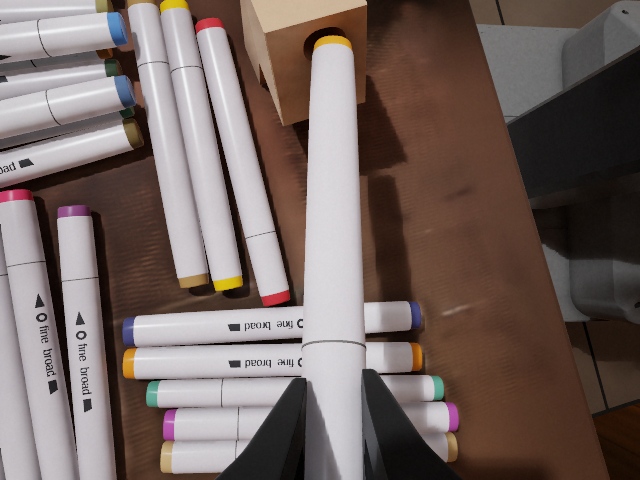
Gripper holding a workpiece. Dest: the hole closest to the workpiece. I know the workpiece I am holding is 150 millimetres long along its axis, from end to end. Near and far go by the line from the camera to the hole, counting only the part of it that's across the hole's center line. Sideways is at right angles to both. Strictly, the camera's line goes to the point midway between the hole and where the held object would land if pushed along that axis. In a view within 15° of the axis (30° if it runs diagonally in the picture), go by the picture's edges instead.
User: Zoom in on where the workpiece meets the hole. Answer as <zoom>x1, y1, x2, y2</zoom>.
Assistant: <zoom>260, 0, 440, 180</zoom>
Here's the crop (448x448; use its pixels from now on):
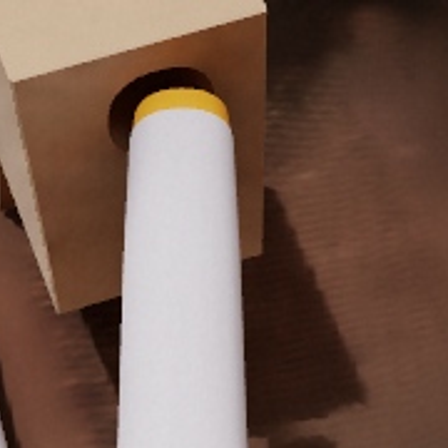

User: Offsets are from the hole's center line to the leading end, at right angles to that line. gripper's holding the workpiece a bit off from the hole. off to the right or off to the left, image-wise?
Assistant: to the right

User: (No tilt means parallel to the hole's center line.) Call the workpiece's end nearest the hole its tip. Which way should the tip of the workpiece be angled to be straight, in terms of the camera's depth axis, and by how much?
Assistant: Toward the camera, 8°

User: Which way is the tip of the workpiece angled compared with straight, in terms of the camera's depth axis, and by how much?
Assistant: Away from the camera, 8°

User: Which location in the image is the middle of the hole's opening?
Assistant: [161, 112]

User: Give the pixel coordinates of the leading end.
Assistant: [181, 121]

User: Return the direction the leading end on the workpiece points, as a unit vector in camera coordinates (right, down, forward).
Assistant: [0.01, -0.87, 0.49]

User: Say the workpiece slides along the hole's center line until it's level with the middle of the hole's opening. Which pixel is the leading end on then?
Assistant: [175, 109]
